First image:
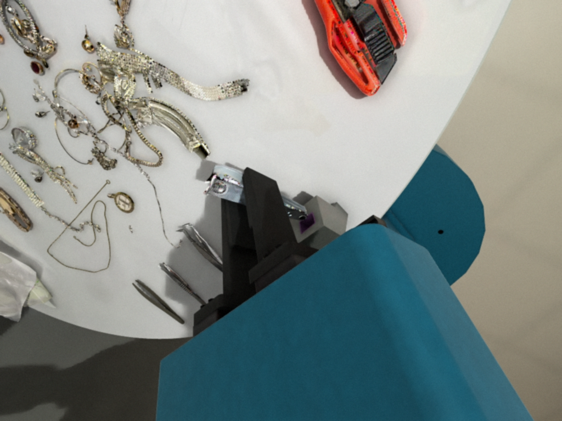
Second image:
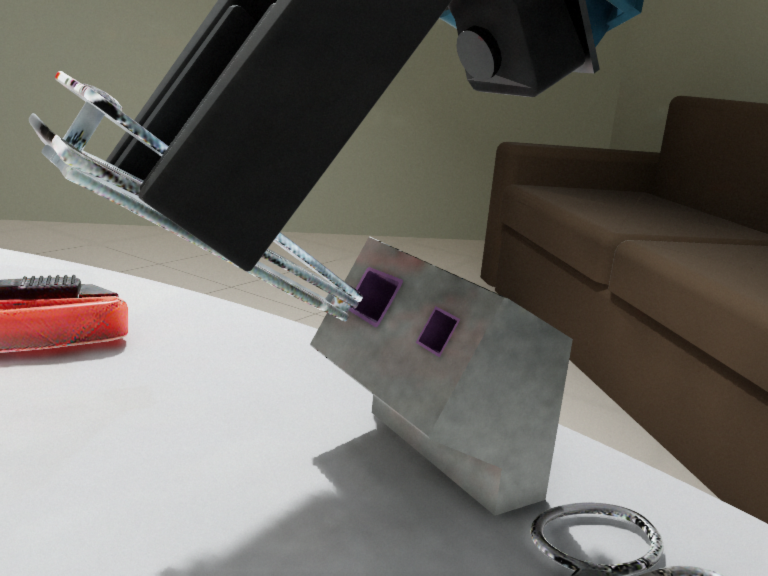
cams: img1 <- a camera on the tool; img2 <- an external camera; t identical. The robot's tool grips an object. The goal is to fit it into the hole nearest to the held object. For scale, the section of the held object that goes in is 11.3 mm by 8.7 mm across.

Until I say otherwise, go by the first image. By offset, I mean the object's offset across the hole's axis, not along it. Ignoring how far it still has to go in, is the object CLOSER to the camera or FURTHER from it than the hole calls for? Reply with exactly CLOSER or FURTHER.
FURTHER
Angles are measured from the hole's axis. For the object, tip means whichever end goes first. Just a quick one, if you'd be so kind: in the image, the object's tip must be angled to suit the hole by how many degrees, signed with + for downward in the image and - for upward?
+6°
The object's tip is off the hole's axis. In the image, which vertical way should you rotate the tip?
Down
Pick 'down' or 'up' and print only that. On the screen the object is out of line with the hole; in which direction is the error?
up
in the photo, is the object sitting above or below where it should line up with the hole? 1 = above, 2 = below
1
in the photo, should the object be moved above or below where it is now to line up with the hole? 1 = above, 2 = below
2
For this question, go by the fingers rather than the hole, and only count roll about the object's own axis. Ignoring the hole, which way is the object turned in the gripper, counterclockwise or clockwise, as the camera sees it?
It's turned clockwise in the gripper.
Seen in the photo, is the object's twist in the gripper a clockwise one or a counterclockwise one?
It's a clockwise twist.
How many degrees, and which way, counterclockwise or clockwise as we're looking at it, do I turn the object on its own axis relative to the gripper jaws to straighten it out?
5 degrees counterclockwise
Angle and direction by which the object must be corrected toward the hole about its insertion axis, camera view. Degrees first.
4° counterclockwise
